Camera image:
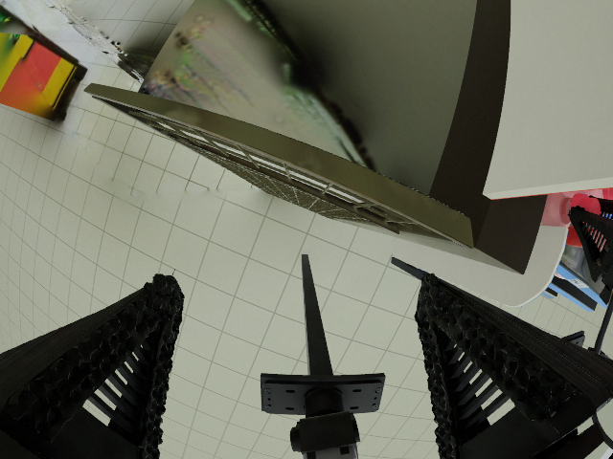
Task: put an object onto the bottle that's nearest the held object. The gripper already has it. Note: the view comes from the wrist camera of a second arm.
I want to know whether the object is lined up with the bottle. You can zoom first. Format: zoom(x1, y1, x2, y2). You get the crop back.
zoom(513, 160, 613, 260)
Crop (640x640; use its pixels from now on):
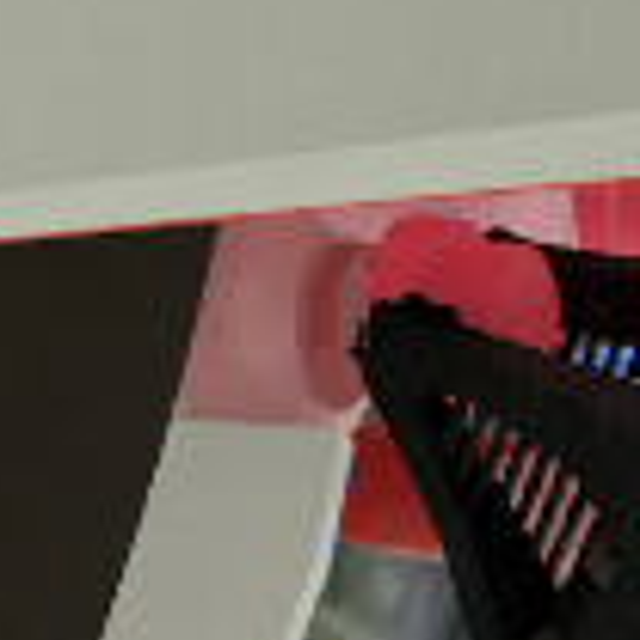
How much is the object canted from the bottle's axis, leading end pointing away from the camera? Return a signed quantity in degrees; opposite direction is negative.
3.8
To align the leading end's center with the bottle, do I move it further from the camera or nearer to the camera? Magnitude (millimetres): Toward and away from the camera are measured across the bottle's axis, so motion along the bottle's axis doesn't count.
Can't tell exactly from this view: probably between 5 mm further and 15 mm further. A closer look or another angle would help.
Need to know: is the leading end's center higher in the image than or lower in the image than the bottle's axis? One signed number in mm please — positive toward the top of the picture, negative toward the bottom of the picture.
1
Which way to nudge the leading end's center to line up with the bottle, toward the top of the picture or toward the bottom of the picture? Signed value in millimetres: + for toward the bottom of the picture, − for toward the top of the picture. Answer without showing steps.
1
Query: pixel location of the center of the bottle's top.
[375, 321]
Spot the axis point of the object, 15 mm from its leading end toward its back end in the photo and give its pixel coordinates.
[476, 322]
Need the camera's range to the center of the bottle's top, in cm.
37.6 cm
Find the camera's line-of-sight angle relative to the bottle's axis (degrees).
57.3
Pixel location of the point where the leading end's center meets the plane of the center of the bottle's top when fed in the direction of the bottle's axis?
[356, 313]
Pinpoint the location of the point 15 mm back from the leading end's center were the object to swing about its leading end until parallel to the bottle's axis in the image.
[478, 316]
